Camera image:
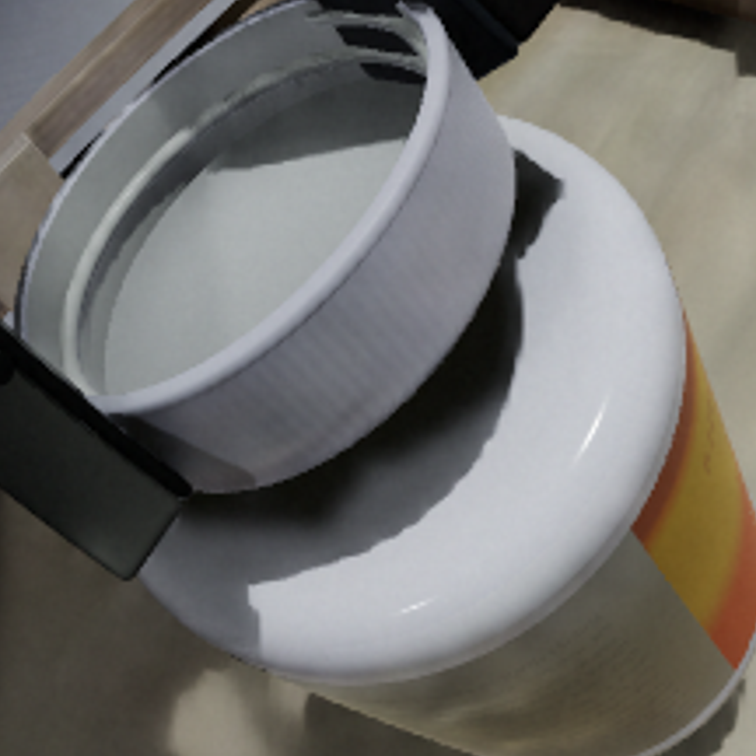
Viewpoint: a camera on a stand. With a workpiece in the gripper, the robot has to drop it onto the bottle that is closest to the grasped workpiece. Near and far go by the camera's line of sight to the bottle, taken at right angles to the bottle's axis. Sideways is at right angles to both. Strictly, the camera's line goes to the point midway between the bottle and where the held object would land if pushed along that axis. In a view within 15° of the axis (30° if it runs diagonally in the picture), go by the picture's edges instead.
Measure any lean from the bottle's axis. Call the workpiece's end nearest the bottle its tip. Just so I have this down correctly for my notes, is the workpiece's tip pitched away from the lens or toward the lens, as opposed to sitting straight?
Toward

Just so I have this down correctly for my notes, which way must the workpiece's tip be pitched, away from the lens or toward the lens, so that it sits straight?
Away

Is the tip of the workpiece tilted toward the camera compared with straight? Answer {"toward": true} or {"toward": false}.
{"toward": true}

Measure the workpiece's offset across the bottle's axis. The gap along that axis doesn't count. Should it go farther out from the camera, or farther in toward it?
Farther in toward the camera, 1.0 mm.

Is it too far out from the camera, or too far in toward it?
Too far out from the camera, 1.0 mm.

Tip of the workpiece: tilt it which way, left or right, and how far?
5° to the left

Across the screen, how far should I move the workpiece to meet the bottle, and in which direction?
0.7 mm to the left
